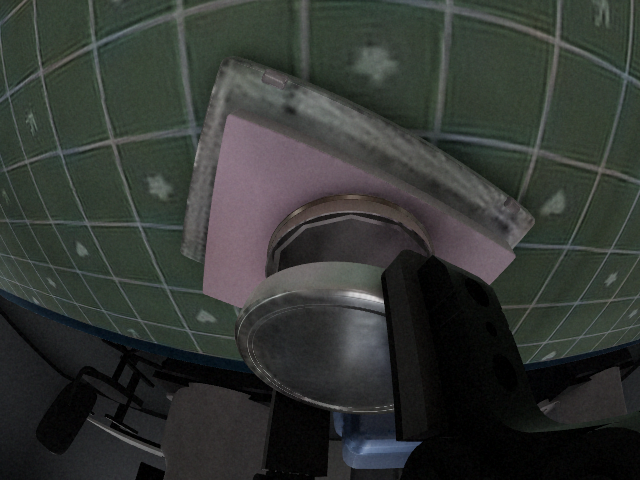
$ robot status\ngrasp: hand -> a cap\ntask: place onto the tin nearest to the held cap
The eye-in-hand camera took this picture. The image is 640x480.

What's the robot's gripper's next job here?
Swing the cap's back end 7° to the right and 3° away from the viewer, pivoting on its leading end. Then slide it straight on.
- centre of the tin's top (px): (350, 285)
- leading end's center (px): (347, 347)
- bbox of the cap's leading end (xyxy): [244, 261, 458, 395]
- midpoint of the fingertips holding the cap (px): (348, 347)
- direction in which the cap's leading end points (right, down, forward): [0.21, -0.55, 0.81]
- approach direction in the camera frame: [0.09, -0.61, 0.79]
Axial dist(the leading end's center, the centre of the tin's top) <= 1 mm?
no
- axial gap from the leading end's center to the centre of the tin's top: 27 mm
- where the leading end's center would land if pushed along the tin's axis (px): (349, 284)
